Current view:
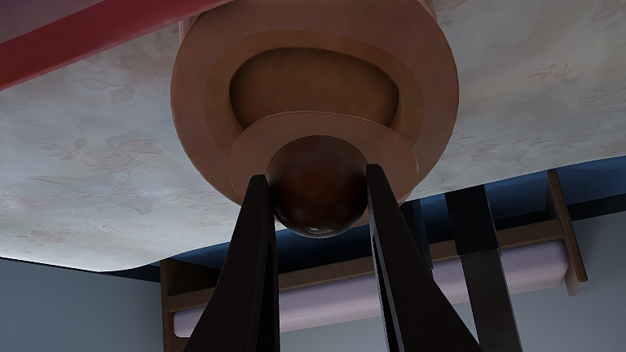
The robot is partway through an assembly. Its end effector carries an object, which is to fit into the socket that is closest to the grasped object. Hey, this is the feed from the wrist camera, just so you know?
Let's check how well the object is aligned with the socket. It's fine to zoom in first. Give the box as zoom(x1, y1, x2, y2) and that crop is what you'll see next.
zoom(170, 10, 490, 330)
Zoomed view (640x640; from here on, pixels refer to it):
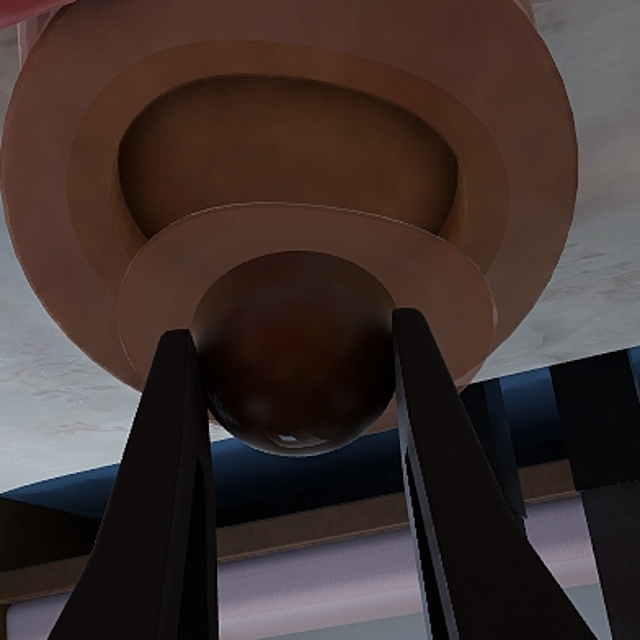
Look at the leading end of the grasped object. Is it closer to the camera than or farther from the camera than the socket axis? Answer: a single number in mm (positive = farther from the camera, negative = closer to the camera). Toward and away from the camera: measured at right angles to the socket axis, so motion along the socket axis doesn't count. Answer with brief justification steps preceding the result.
Leading end at [308, 322], socket at [289, 205]
Gap along the axis ≈ 22.2 mm
Pushed straight in, it lands at [304, 241]
Its miss has a component of 36.4 px farther from the camera
Scale that way ≈ 6.05 px/mm
Offset = 36.4 / 6.05 = 6.0 mm
Answer: 6.0
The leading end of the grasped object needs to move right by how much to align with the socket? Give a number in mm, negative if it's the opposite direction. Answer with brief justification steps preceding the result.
Leading end at [308, 322], socket at [289, 205]
Gap along the axis ≈ 22.2 mm
Pushed straight in, it lands at [304, 241]
Its miss has a component of 13.9 px right
Scale that way ≈ 6.83 px/mm
Offset = 13.9 / 6.83 = 2.0 mm
Answer: -2.0
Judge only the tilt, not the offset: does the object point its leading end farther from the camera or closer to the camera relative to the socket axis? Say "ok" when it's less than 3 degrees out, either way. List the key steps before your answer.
Leading end at [308, 322]
10 mm back along its center line: [311, 372]
If it were straight, that would be at [310, 365]
The difference has a component of 6.9 px farther from the camera
At about 6.56 px/mm, that's 6.9 / 6.56 = 1.1 mm
Its rear end leans asin(1.1 / 10) = 6° that way, so its leading end points closer to the camera
Answer: Closer
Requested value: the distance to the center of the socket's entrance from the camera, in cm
16.5 cm
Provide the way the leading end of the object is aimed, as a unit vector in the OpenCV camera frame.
[-0.02, -0.63, 0.78]
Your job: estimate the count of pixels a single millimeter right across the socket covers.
6.9
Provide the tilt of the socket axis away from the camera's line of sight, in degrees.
27 degrees
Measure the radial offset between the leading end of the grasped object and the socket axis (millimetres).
6.4 mm
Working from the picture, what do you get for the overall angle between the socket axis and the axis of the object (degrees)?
6 degrees
